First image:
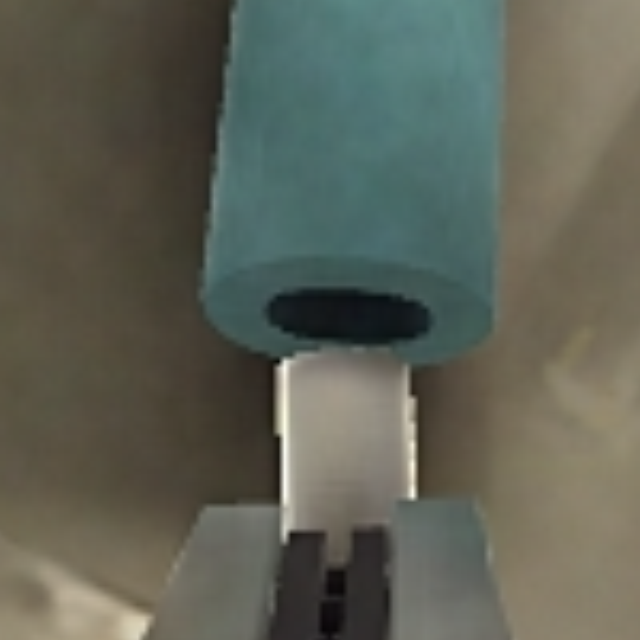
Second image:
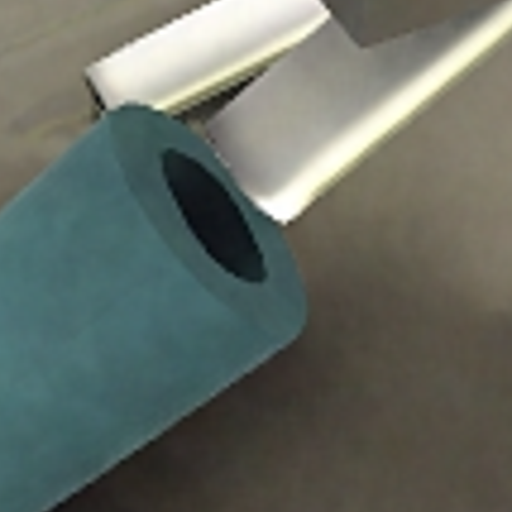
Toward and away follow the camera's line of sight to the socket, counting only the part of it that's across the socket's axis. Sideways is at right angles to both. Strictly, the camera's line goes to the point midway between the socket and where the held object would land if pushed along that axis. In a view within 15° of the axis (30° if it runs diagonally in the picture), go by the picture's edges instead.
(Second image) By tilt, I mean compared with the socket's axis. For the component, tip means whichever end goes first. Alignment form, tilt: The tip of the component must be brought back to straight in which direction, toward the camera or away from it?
The tip must be brought back 8° away from the camera.
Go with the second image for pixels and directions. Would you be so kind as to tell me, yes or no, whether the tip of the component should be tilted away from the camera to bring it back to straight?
Yes
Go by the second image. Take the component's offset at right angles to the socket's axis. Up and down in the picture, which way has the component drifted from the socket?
Up
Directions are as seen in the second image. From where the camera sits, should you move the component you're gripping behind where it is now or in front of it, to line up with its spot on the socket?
Behind
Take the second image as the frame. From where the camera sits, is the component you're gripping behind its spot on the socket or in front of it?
In front
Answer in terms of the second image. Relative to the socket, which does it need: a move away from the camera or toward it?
away
